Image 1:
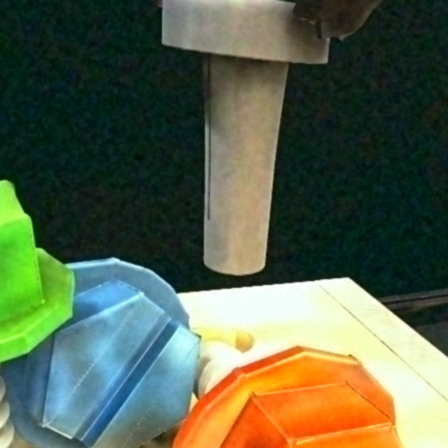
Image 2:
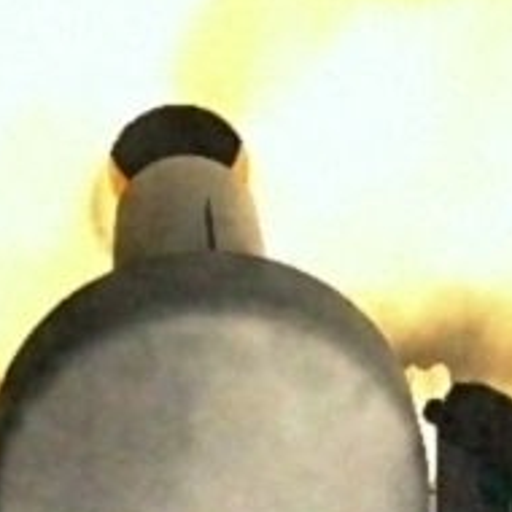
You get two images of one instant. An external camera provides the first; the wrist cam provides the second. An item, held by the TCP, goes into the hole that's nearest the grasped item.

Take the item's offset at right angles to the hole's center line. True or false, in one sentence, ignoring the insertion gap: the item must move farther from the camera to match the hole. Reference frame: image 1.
False, it must not move farther from the camera.

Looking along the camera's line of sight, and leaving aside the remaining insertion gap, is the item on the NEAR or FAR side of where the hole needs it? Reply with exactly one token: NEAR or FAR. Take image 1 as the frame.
FAR

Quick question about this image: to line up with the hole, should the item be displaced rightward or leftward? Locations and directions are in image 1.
It should be displaced leftward.
